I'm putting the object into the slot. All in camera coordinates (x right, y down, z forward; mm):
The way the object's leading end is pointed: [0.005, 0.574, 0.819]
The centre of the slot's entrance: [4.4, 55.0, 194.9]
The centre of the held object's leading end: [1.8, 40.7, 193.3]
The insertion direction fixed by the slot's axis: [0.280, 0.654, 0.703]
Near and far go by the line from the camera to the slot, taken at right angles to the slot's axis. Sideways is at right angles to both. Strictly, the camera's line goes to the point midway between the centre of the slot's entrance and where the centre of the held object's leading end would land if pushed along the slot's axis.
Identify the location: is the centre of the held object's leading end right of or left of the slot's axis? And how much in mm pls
right, 4.5 mm
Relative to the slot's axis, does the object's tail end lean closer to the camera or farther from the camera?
closer
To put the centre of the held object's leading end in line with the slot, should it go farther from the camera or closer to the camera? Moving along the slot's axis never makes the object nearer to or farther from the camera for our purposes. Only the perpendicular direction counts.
closer
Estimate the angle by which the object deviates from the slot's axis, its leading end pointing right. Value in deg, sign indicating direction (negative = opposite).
-11
